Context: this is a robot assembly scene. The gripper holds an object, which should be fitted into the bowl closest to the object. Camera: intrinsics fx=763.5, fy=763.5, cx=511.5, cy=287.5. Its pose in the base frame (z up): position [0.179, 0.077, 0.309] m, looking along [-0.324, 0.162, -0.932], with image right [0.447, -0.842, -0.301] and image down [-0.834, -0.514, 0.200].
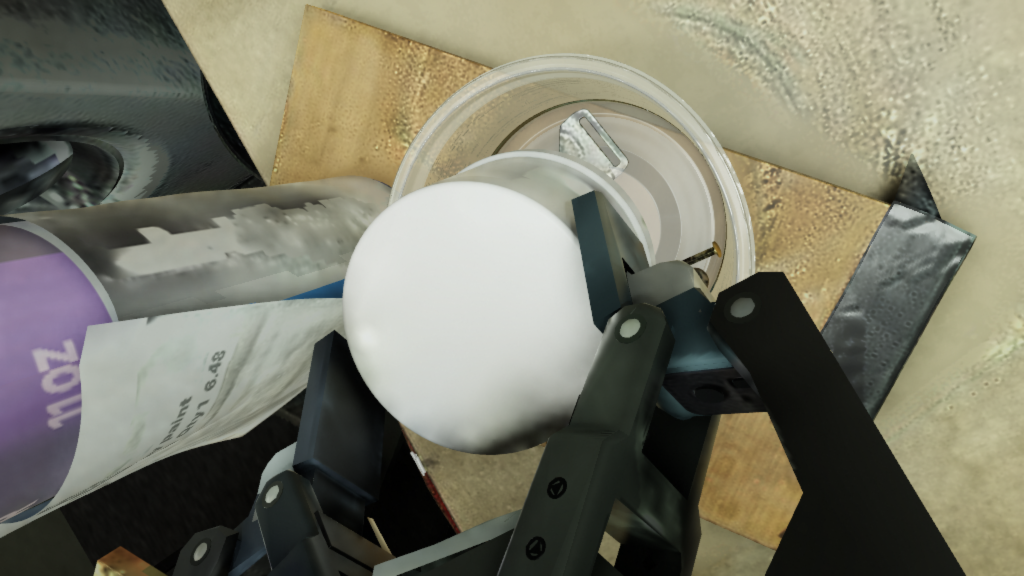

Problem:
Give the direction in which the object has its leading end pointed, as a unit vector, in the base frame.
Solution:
[0.02, 0.03, -1.00]

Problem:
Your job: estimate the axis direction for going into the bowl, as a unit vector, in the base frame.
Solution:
[0.00, 0.00, -1.00]

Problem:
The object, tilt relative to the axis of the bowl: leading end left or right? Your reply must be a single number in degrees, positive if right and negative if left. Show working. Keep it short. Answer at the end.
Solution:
Leading end at (535, 269)
50 mm back along its center line: (480, 314)
If it were straight, that would be at (477, 307)
The difference has a component of 3.6 px right
At about 4.03 px/mm, that's 3.6 / 4.03 = 0.9 mm
Its tail end leans asin(0.9 / 50) = 1° that way, so its leading end points left
Answer: -1

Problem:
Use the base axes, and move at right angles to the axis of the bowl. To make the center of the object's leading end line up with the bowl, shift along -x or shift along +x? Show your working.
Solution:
Move right ≈ 3.8 mm, along [0.47, -0.88, 0.00]
Move down in the image ≈ -3.2 mm, along [-0.88, -0.47, 0.00]
x: 3.8 × 0.47 + -3.2 × -0.88 = 4.6 mm
Answer: +x

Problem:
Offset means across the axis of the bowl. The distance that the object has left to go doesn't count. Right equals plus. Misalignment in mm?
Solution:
-3.8 mm

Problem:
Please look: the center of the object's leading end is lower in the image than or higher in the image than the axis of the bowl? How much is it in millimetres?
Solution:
Lower, 3.2 mm

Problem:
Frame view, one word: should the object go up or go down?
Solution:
up

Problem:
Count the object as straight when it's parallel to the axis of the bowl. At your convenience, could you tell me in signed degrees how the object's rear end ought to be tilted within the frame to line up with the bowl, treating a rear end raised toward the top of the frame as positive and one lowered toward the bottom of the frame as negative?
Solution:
+2°

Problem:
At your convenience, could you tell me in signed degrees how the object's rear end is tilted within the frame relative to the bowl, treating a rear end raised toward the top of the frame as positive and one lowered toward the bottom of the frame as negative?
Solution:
-2°
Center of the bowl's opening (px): (555, 254)
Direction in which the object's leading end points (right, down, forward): [0.28, -0.23, 0.93]
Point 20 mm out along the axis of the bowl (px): (537, 266)
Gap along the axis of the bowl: 9.1 mm
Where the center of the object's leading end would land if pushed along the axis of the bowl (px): (543, 264)
